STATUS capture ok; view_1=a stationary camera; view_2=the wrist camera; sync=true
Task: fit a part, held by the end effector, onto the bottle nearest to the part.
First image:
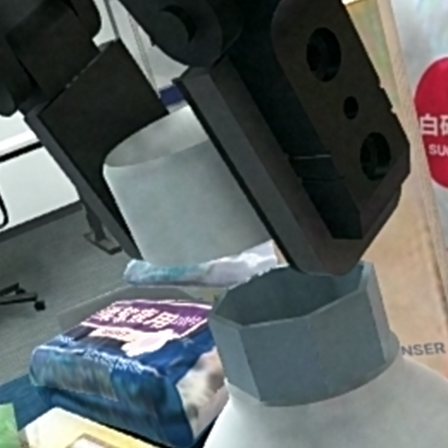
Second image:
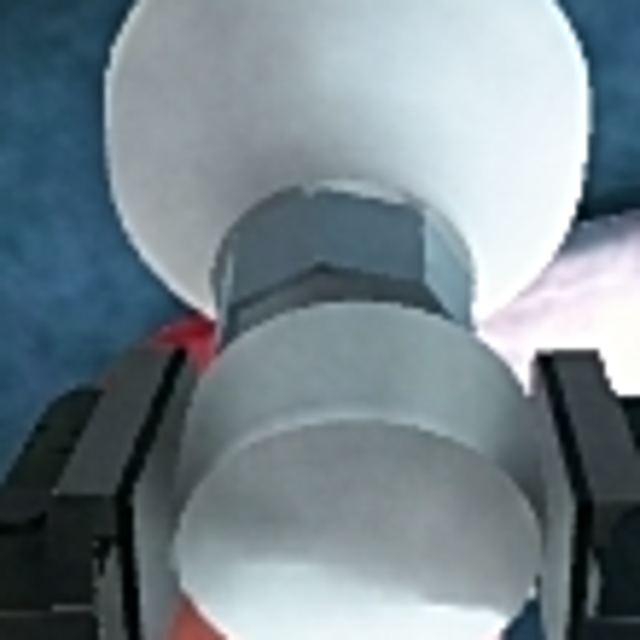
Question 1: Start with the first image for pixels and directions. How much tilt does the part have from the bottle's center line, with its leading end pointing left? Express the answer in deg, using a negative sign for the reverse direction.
-4.4
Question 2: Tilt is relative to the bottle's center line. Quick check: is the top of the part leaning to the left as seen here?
Yes.
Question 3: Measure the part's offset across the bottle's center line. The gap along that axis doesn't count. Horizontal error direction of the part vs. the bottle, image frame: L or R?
L
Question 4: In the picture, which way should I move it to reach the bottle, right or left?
right
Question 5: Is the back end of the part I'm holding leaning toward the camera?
Yes.
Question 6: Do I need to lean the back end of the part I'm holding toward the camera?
No.
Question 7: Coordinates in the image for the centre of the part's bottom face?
(238, 213)
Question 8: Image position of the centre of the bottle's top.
(288, 289)
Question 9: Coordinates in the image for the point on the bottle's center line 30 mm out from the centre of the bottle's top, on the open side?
(240, 127)
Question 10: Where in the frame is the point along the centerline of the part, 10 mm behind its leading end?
(216, 160)
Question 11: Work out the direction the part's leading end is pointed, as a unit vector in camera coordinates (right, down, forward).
[0.41, 0.85, 0.34]
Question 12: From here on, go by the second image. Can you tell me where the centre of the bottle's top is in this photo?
(342, 367)
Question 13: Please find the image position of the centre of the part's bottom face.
(360, 445)
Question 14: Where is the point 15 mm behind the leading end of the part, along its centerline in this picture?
(359, 544)
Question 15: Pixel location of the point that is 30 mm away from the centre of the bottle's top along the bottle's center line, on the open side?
(340, 571)
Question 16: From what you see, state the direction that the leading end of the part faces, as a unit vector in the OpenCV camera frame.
[-0.02, -0.38, 0.93]
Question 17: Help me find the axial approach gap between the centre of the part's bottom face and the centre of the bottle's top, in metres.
0.0164 m
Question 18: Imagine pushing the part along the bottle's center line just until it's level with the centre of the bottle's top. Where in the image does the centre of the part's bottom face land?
(360, 340)
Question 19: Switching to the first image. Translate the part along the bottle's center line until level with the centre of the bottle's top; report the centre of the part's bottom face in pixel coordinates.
(264, 298)
